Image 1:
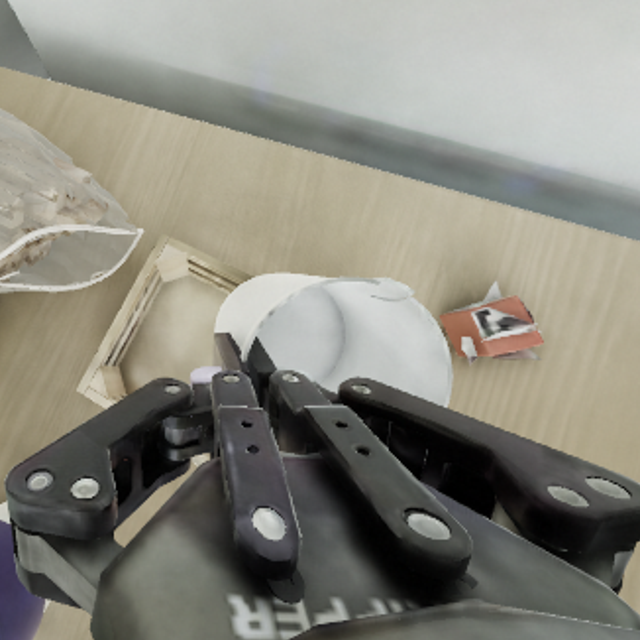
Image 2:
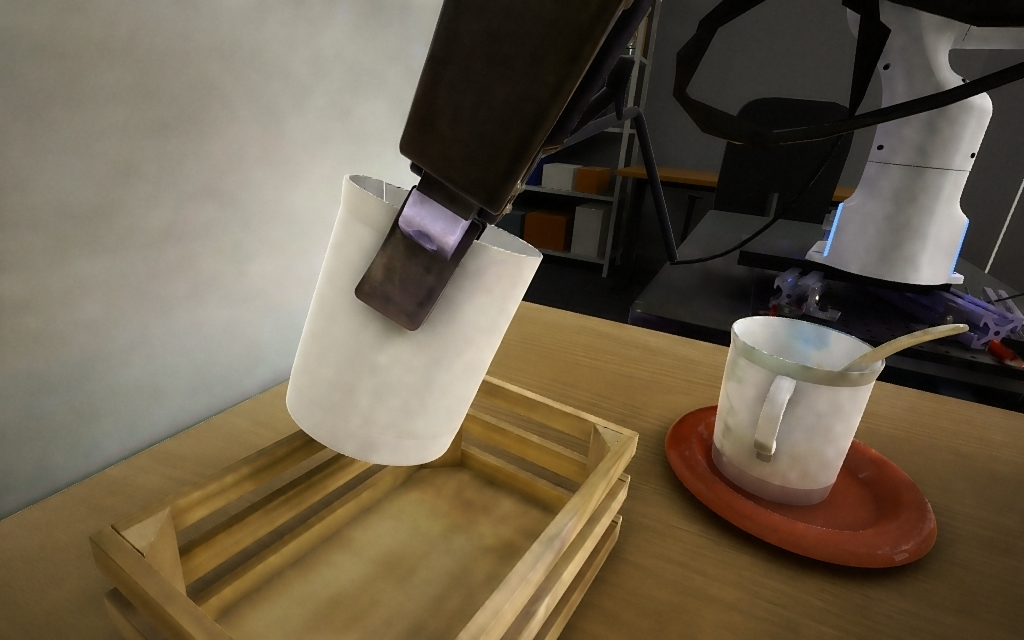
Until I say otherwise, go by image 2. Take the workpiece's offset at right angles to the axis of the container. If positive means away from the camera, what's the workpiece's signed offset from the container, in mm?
+24.0 mm

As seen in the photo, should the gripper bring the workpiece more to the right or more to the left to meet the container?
It should bring it more to the right.

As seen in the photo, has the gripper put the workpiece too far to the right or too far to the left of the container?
It has put it too far to the left.

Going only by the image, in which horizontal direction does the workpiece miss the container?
Leftward

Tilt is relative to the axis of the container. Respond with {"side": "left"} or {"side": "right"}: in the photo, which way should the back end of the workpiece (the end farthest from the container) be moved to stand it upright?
{"side": "left"}

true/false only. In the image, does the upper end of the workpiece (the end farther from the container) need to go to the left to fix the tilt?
true

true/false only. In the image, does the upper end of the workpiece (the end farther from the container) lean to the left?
false

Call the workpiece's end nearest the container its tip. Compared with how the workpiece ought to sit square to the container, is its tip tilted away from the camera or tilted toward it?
Toward it

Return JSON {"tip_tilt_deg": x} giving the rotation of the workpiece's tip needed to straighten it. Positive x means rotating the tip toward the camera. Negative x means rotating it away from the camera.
{"tip_tilt_deg": -2}

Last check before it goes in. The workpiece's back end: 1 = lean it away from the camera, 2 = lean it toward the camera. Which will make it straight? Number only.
2
